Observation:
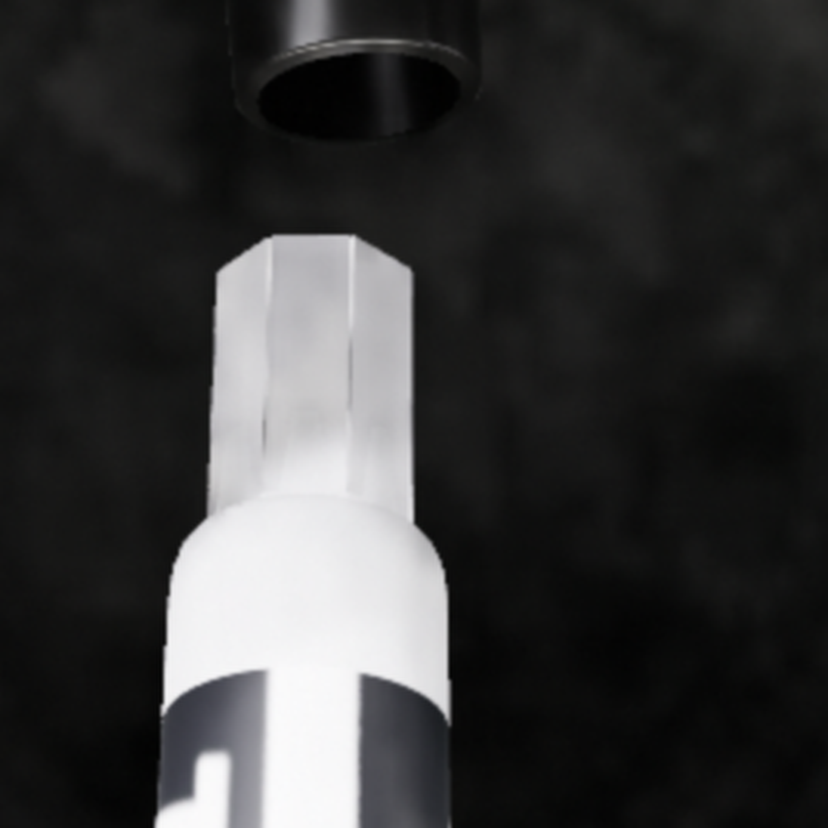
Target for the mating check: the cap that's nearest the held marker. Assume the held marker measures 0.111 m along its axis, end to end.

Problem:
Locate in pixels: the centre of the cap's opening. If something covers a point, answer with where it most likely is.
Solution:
[359, 97]
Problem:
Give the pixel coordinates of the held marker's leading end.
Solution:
[315, 294]
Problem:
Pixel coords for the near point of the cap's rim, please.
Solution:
[357, 51]
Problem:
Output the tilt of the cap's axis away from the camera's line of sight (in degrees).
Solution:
66°
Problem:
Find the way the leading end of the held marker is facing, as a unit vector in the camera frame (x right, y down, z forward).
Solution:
[0.02, -0.94, 0.34]
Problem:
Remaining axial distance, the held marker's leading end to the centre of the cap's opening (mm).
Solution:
13.1 mm
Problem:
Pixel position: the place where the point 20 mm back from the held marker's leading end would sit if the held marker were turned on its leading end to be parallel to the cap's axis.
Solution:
[334, 602]
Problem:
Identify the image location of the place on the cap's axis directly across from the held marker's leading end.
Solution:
[371, 294]
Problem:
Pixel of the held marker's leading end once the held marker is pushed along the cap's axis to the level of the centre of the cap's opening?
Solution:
[304, 96]
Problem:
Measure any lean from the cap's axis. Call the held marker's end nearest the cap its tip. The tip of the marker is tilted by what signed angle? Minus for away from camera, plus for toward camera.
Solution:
-16°
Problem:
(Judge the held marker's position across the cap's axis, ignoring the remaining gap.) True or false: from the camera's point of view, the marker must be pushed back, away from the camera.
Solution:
True
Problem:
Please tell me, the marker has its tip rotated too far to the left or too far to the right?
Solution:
Too far to the right.
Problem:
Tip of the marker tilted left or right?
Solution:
Right
